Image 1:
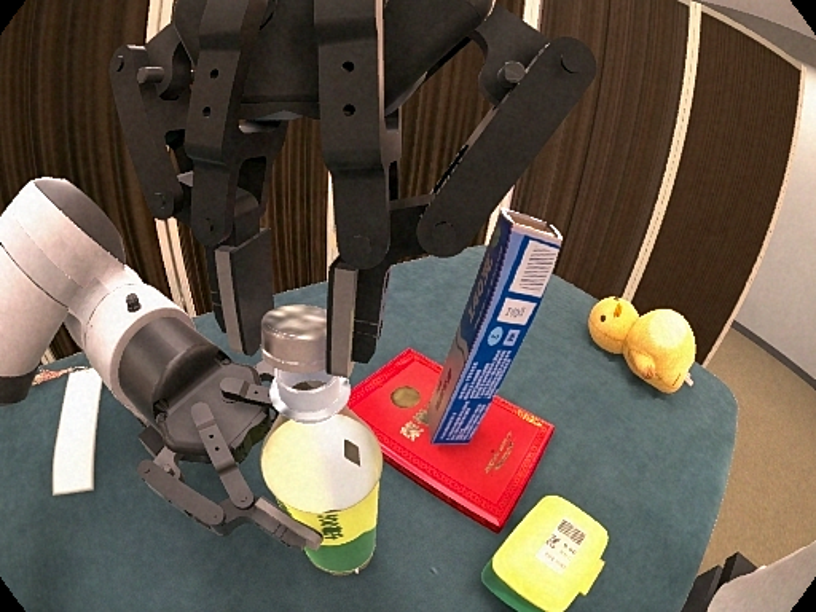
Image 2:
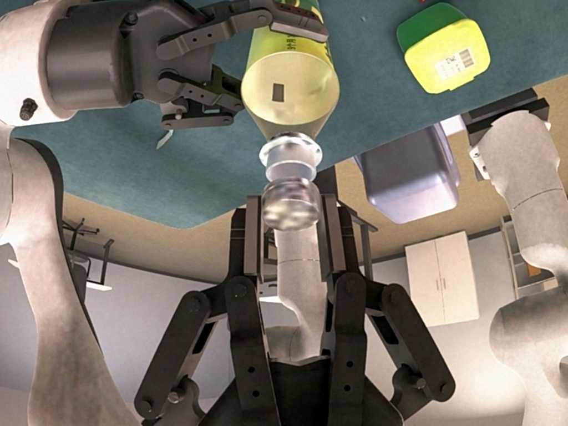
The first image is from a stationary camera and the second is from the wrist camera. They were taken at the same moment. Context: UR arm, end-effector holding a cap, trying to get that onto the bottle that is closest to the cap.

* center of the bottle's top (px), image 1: (306, 368)
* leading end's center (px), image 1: (300, 351)
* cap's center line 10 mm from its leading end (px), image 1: (301, 325)
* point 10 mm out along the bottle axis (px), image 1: (304, 347)
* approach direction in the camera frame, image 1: [-0.10, 0.84, 0.54]
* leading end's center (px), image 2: (290, 196)
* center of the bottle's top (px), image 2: (291, 175)
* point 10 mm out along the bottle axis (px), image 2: (291, 193)
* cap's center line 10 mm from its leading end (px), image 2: (291, 213)
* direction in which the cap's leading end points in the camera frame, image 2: [-0.03, -0.81, 0.59]
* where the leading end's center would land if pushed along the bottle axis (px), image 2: (290, 177)
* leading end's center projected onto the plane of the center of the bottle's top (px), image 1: (303, 373)

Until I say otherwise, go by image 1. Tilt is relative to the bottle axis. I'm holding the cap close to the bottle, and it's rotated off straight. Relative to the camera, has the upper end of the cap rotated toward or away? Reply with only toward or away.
away

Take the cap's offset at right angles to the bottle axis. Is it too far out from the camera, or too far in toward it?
Too far in toward the camera, 2.2 mm.

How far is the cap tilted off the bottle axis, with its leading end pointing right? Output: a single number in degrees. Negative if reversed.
-6

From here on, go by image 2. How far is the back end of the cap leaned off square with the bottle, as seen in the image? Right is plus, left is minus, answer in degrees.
2°

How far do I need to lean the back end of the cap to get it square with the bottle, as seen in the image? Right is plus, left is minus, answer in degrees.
-2°
